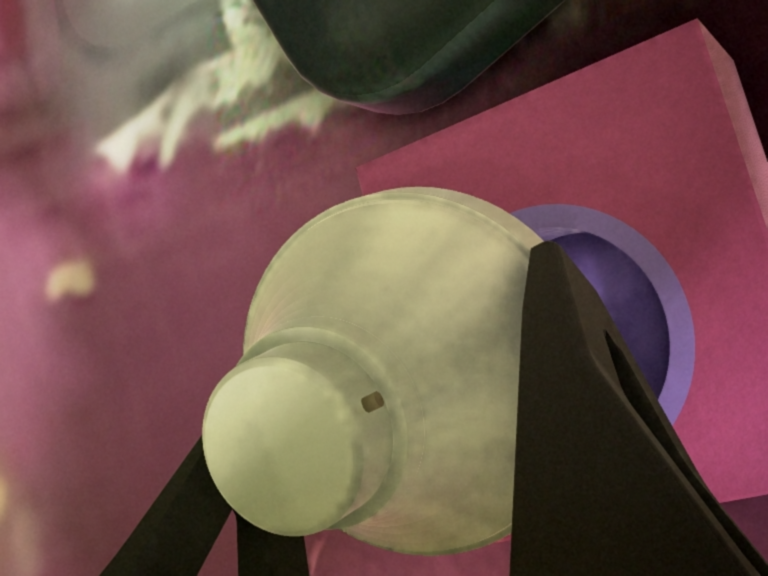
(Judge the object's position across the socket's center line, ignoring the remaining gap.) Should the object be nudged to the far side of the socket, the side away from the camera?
Yes
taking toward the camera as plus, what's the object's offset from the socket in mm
+12 mm
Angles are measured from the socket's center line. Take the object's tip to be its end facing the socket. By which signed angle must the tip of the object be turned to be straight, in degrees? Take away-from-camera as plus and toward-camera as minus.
-5.4°
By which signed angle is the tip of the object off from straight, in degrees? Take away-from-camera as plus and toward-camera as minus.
+5.4°
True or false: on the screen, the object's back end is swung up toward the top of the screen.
False
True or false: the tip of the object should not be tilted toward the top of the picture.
True
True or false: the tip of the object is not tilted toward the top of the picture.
False
